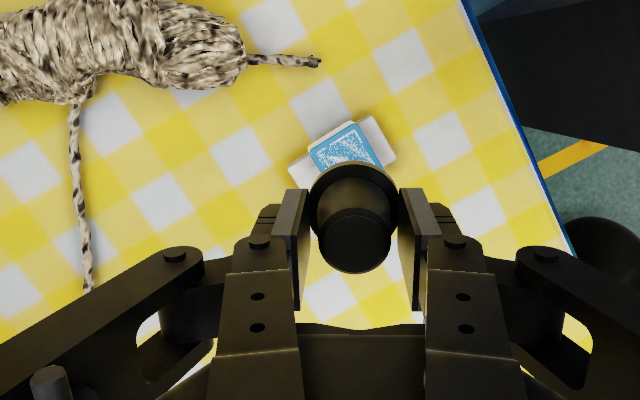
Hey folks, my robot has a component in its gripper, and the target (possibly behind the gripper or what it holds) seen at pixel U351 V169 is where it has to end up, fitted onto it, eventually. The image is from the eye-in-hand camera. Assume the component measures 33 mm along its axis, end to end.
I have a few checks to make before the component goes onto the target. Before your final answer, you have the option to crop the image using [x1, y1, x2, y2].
[180, 40, 440, 300]
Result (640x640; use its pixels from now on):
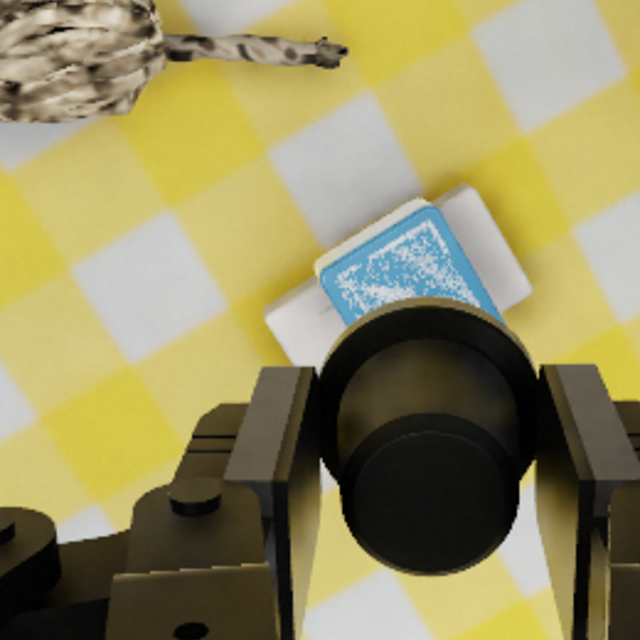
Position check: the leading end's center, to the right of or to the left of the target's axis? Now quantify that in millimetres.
left, 17.2 mm
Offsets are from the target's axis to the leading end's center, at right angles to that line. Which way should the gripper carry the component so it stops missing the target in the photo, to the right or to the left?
It should carry it to the right.
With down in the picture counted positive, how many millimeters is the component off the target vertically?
-9.8 mm
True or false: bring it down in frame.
True
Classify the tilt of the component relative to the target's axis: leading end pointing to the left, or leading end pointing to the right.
right
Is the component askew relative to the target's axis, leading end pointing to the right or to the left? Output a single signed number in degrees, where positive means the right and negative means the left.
9
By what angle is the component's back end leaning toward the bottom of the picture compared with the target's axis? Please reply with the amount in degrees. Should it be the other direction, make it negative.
4
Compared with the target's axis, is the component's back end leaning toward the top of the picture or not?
no
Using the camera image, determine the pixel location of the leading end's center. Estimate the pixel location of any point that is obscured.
(427, 402)
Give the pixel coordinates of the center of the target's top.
(422, 318)
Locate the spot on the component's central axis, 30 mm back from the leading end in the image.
(430, 491)
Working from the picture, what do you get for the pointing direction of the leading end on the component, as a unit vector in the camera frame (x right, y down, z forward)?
[0.05, -0.33, 0.94]
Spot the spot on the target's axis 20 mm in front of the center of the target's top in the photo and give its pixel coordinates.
(438, 336)
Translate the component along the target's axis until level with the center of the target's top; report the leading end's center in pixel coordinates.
(346, 276)
